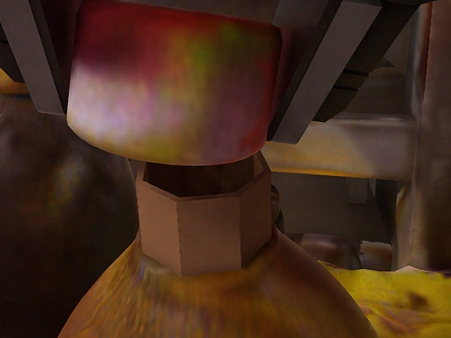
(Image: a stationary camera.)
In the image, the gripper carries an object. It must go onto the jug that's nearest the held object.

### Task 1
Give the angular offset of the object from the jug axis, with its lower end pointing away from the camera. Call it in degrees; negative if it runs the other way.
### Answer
-4
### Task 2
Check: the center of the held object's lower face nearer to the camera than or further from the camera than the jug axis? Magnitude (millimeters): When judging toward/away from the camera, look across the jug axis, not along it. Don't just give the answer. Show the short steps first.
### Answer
Lower end at (168, 128), jug at (202, 163)
Gap along the axis ≈ 12.9 mm
Pushed straight on, it lands at (173, 190)
Its miss has a component of 25.1 px nearer to the camera
Scale that way ≈ 2.43 px/mm
Offset = 25.1 / 2.43 = 10.3 mm
=> Nearer, 10.3 mm
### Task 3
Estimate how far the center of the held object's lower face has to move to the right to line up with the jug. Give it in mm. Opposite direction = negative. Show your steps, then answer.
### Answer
Lower end at (168, 128), jug at (202, 163)
Gap along the axis ≈ 12.9 mm
Pushed straight on, it lands at (173, 190)
Its miss has a component of 30.5 px to the left
Scale that way ≈ 4.82 px/mm
Offset = 30.5 / 4.82 = 6.3 mm
=> 6.3
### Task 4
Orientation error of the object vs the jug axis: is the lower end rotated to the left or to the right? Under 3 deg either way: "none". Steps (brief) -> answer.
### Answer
Lower end at (168, 128)
20 mm back along its center line: (184, 21)
If it were straight, that would be at (160, 21)
The difference has a component of 23.6 px to the right
At about 5.71 px/mm, that's 23.6 / 5.71 = 4.1 mm
Its top leans asin(4.1 / 20) = 12° that way, so its lower end points to the left
=> Left
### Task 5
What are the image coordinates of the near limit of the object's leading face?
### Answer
(167, 168)
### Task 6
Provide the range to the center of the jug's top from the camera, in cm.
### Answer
8.5 cm
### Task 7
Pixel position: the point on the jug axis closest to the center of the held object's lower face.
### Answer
(199, 108)
